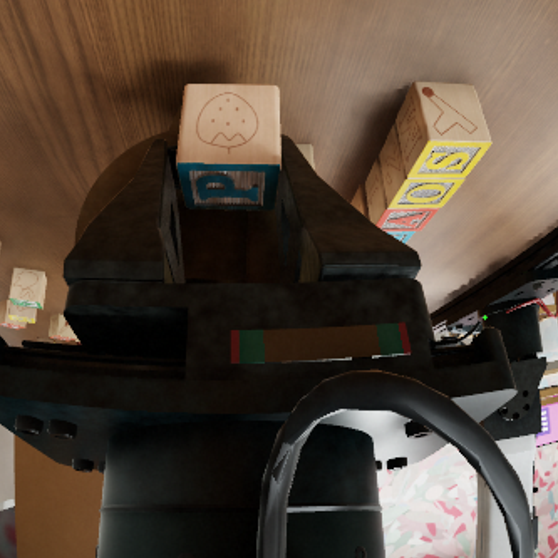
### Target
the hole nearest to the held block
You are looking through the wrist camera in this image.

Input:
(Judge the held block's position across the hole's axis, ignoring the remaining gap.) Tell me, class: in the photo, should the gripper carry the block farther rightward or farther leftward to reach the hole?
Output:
It should carry it farther leftward.
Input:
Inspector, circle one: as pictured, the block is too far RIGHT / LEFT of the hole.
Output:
Right
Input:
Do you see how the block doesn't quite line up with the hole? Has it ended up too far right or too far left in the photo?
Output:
It's ended up too far right.
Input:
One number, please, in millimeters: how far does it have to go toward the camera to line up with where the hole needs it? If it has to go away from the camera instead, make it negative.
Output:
+18.0 mm
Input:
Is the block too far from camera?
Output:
Yes
